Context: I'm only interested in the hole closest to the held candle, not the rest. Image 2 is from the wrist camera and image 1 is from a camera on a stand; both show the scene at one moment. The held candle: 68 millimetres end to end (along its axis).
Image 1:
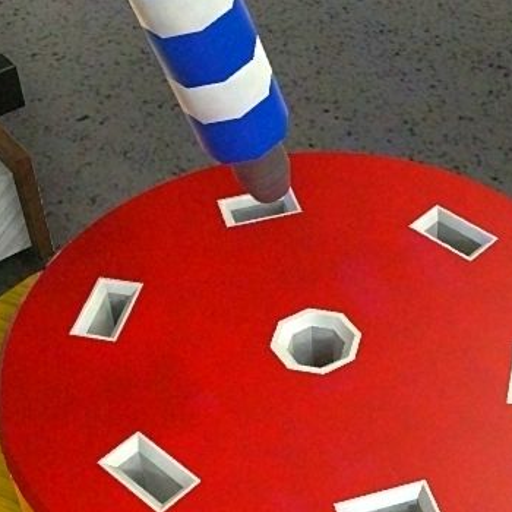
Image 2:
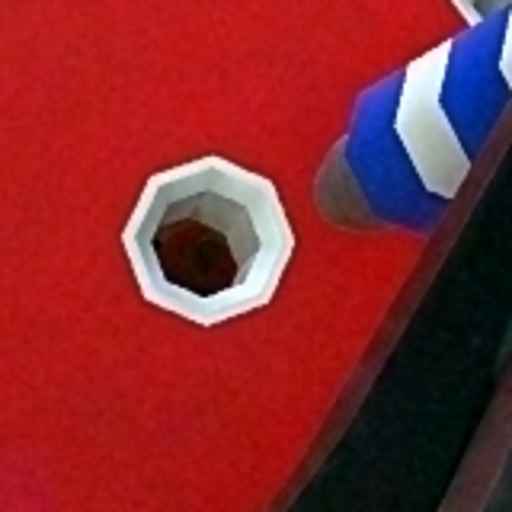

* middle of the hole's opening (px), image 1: (315, 340)
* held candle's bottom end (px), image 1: (271, 190)
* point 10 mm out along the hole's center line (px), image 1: (314, 296)
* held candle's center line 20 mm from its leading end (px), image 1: (224, 84)
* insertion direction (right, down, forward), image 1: [0.01, 0.69, 0.73]
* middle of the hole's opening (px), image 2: (209, 239)
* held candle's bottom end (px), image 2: (344, 194)
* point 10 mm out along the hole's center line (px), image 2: (231, 212)
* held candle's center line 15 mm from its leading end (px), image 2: (443, 140)
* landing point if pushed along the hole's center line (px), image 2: (268, 276)
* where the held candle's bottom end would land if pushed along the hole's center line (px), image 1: (281, 331)

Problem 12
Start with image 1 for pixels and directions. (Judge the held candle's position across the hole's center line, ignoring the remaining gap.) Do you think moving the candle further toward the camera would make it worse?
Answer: No

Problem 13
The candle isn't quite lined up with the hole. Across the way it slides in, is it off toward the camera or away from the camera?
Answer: away

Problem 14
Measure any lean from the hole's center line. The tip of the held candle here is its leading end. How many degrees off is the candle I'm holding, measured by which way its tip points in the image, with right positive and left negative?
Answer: 15°

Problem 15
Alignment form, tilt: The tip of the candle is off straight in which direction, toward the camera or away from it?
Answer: The tip is off straight by 4° away from the camera.

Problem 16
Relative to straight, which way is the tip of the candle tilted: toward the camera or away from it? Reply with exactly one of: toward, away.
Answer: away

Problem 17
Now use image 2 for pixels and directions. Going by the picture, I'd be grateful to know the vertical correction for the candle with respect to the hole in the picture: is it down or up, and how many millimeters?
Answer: Up, 2.8 mm

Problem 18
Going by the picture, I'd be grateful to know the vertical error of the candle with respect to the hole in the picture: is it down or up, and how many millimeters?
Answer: Down, 2.8 mm
